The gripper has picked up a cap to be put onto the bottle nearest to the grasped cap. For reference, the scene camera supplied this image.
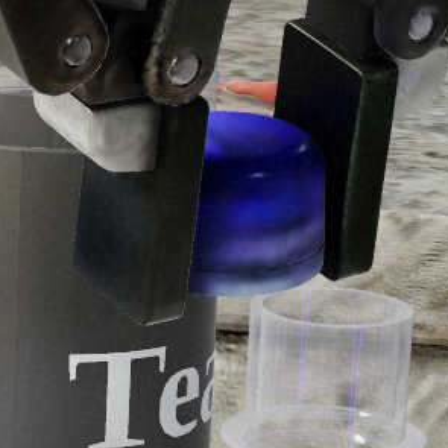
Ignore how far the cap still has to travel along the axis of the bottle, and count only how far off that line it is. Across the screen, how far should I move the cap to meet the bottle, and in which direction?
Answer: 16.9 mm to the right

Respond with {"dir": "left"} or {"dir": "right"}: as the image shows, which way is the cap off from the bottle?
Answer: {"dir": "left"}

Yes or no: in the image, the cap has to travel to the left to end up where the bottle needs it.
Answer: No

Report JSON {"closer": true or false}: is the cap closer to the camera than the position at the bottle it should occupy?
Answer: {"closer": false}

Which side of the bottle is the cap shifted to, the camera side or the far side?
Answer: The far side, 6.2 mm.

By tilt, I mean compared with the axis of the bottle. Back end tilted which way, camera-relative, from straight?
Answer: Toward the camera.

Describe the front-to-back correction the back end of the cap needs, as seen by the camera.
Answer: Leaning away from the camera

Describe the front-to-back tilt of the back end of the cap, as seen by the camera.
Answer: Leaning toward the camera
